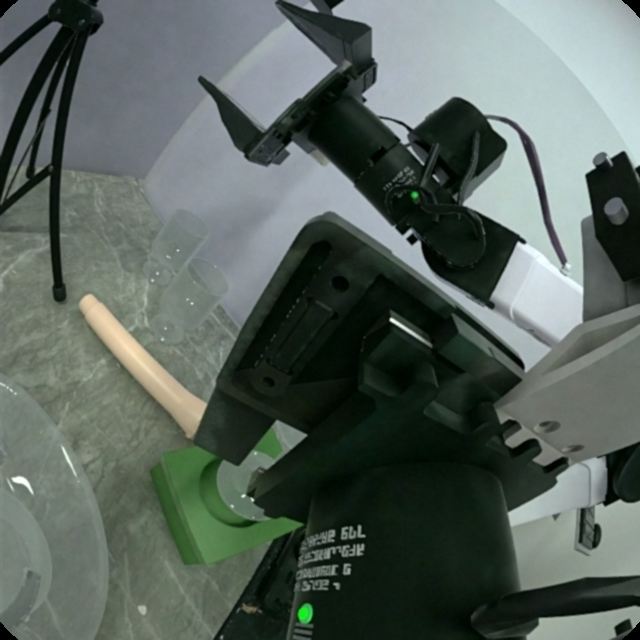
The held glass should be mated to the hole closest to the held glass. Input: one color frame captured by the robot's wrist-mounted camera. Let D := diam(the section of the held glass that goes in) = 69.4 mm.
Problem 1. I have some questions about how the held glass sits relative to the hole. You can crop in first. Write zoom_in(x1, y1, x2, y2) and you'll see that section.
zoom_in(130, 410, 330, 610)
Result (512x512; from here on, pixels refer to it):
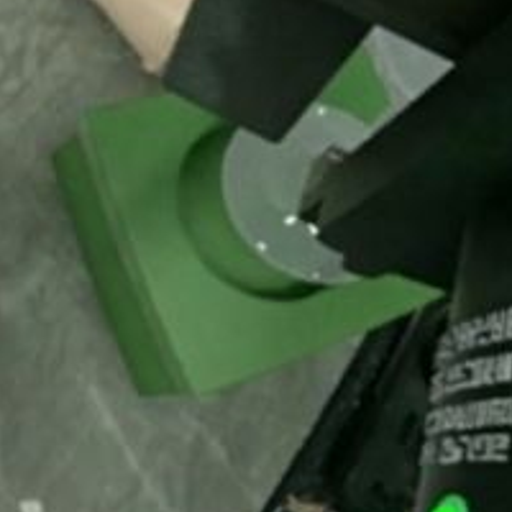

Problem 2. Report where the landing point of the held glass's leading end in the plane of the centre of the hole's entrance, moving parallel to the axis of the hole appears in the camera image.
(309, 196)

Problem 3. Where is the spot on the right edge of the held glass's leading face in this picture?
(405, 209)

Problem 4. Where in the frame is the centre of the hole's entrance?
(277, 202)

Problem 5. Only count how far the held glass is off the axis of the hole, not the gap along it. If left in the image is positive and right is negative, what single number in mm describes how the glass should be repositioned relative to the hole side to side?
+11.6 mm

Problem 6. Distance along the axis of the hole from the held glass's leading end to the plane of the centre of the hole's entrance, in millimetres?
Hard to tell at this size: roughly 0 to 20 mm. A closer look would help.

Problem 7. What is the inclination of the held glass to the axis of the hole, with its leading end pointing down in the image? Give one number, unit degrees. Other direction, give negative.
8

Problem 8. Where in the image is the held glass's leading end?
(316, 192)

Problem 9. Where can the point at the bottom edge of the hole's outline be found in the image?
(266, 300)

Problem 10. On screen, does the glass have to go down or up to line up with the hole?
Down

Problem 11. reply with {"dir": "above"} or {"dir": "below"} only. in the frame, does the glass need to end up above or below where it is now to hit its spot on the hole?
{"dir": "below"}

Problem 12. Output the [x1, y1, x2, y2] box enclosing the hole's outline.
[176, 108, 372, 300]

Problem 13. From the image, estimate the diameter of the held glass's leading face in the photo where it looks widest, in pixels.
196 px

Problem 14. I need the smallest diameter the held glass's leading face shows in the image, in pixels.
163 px

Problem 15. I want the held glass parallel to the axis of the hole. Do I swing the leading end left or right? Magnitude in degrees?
right, 1°

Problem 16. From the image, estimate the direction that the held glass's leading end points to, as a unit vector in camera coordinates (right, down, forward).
[-0.51, 0.72, 0.48]

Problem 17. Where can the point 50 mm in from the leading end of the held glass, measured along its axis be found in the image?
(374, 137)
